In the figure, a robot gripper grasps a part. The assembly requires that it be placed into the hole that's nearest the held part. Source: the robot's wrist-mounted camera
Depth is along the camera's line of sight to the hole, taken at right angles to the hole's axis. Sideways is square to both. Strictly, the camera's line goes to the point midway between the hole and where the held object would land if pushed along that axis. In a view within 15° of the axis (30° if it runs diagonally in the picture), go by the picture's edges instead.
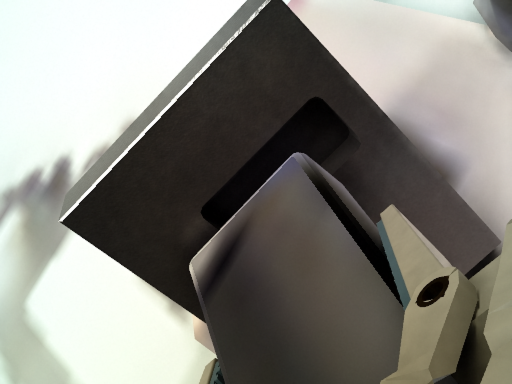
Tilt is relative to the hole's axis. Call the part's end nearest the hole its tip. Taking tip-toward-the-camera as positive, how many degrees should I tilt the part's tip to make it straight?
-10 degrees

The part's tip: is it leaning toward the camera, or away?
toward

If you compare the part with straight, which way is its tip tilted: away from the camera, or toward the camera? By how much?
Toward the camera, 10 degrees

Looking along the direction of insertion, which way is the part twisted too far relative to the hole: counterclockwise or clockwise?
counterclockwise

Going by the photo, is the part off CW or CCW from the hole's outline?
It's off 3° CCW.

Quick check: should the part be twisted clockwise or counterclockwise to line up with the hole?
clockwise

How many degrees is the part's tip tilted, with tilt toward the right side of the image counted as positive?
-2°

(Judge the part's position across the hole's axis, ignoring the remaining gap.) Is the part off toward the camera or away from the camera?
away from the camera

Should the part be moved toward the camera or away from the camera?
toward the camera

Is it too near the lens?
No

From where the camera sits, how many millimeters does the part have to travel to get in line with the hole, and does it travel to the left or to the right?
12 mm, to the right

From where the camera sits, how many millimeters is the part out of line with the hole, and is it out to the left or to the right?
12 mm, to the left
